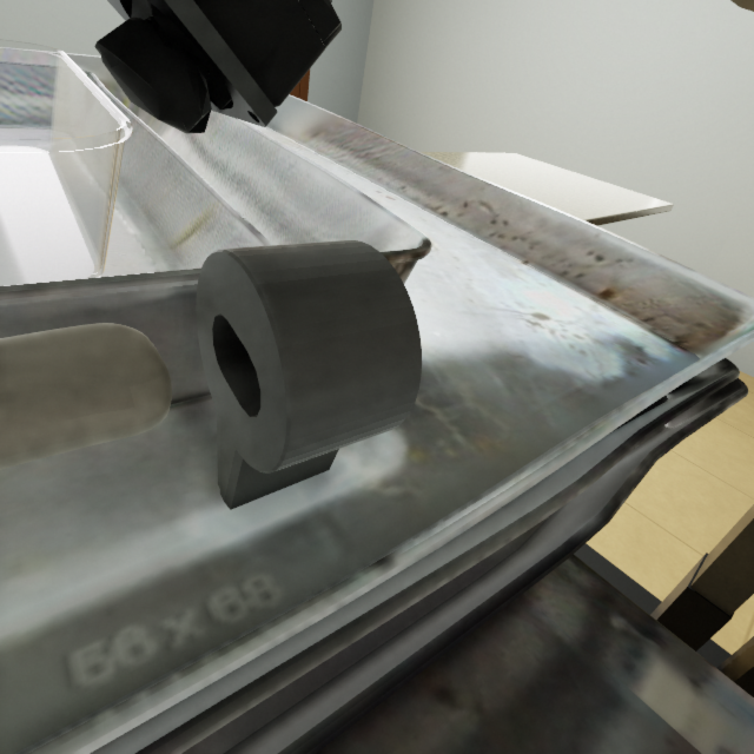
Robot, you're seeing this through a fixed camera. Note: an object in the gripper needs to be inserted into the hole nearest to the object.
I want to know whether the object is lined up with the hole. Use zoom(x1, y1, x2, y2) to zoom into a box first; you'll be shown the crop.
zoom(0, 180, 360, 540)
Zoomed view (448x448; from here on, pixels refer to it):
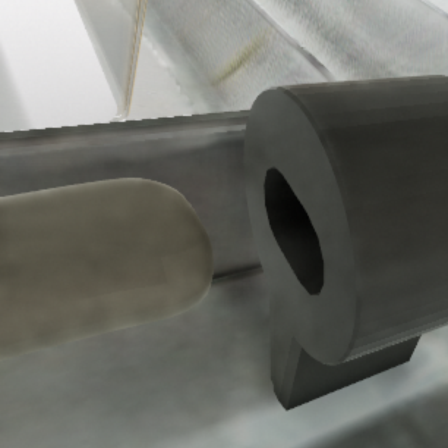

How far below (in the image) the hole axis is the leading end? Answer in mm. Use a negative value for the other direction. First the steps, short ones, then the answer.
Leading end at (201,234), hole at (291,230)
Gap along the axis ≈ 14.7 mm
Pushed straight in, it lands at (286,217)
Its miss has a component of 13.7 px up in the image
Scale that way ≈ 5.62 px/mm
Offset = 13.7 / 5.62 = 2.4 mm
Answer: -2.4

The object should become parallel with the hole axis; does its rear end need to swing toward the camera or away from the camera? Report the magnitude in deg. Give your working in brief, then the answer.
If it were straight, the object would be seen about 79° from end-on
It's seen about 77° from end-on
Its rear end leans 79 - 77 = 2° toward the camera, so its leading end points away from the camera
Answer: away, 2°

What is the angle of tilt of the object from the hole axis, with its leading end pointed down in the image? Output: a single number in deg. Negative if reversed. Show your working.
Leading end at (201,234)
20 mm back along its center line: (61,267)
If it were straight, that would be at (59,262)
The difference has a component of 5.1 px down in the image
At about 6.85 px/mm, that's 5.1 / 6.85 = 0.7 mm
Its rear end leans asin(0.7 / 20) = 2° that way, so its leading end points up in the image
Answer: -2

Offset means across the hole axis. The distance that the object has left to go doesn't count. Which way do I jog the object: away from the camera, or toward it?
toward

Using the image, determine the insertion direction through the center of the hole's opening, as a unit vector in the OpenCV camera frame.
[0.80, -0.22, 0.56]

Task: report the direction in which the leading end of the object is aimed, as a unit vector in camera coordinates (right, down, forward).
[0.78, -0.25, 0.58]

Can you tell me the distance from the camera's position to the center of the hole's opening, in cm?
11.3 cm

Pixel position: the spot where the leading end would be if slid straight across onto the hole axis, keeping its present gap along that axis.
(206,248)
